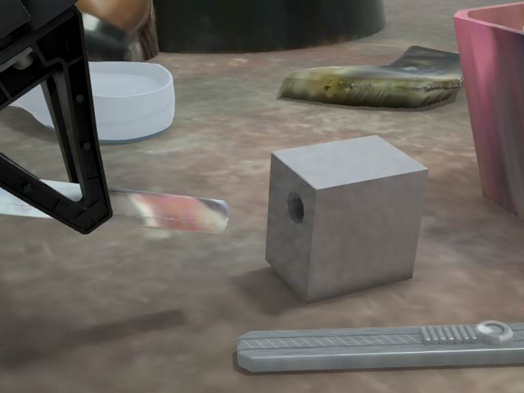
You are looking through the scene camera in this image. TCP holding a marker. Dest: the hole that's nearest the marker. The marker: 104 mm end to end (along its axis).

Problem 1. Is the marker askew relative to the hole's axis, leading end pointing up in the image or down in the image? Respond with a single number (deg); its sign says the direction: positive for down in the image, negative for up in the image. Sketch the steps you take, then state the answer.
Leading end at (221, 217)
50 mm back along its center line: (104, 205)
If it were straight, that would be at (103, 239)
The difference has a component of 33.4 px up in the image
At about 2.58 px/mm, that's 33.4 / 2.58 = 12.9 mm
Its tail end leans asin(12.9 / 50) = 15° that way, so its leading end points down in the image
So: 15

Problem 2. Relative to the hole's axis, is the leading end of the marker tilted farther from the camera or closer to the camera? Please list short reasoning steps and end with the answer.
If it were straight, the marker would be seen about 68° from end-on
It's seen about 64° from end-on
Its tail end leans 68 - 64 = 4° closer to the camera, so its leading end points farther from the camera
So: farther
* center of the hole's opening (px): (295, 207)
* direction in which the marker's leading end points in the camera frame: [0.87, 0.10, 0.47]
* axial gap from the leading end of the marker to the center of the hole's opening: 34.7 mm
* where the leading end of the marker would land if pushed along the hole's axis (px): (294, 203)
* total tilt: 16 deg
